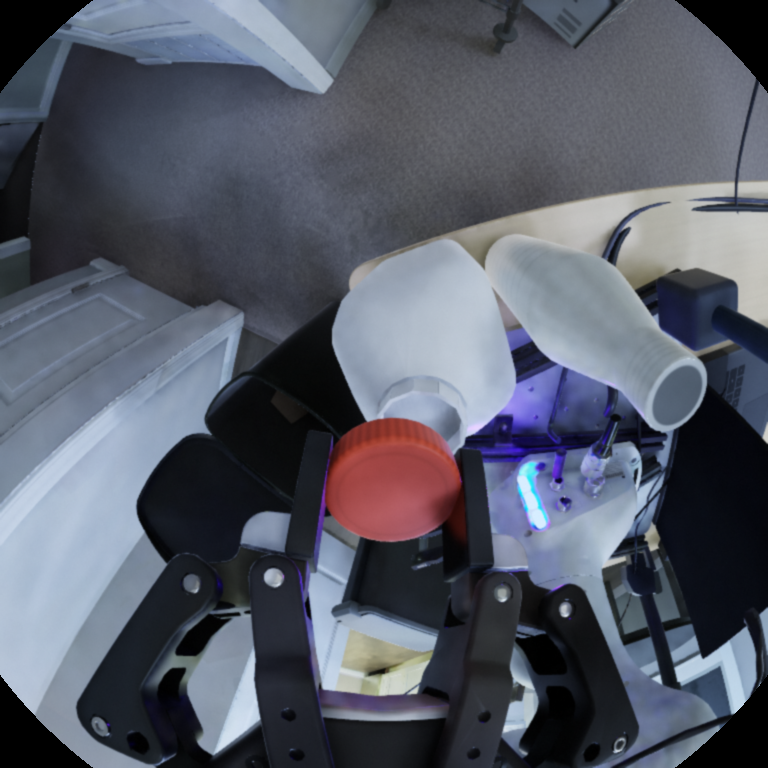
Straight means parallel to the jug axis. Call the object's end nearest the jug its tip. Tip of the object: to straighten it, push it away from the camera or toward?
Toward

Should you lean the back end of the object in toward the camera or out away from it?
away

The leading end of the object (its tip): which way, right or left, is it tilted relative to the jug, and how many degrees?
Left, 9°

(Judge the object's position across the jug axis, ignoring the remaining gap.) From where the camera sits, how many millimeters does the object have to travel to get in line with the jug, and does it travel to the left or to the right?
8 mm, to the right

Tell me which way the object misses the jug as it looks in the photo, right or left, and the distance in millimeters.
Left, 8 millimeters

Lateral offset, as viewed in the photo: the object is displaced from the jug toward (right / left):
Left
